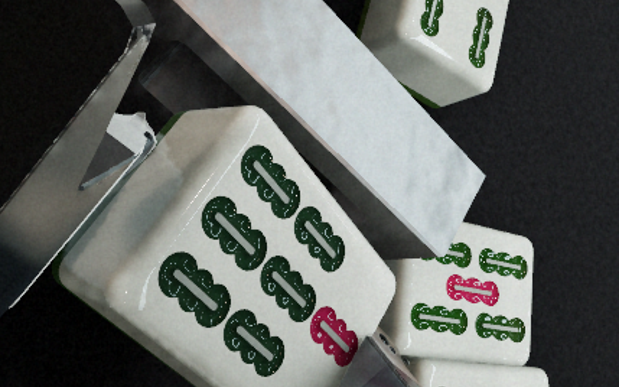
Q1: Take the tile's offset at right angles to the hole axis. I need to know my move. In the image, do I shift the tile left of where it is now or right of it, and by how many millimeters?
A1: Left of it, 11.4 mm

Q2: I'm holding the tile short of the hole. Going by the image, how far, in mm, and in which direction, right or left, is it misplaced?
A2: 11.4 mm, right

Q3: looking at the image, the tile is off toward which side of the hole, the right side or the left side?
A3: the right side

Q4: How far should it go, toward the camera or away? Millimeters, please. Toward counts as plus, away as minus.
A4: -7.3 mm

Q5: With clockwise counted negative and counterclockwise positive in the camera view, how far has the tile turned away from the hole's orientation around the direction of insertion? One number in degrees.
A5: -15.7°

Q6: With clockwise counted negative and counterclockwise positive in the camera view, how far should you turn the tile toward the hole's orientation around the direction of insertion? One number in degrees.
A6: +15.7°
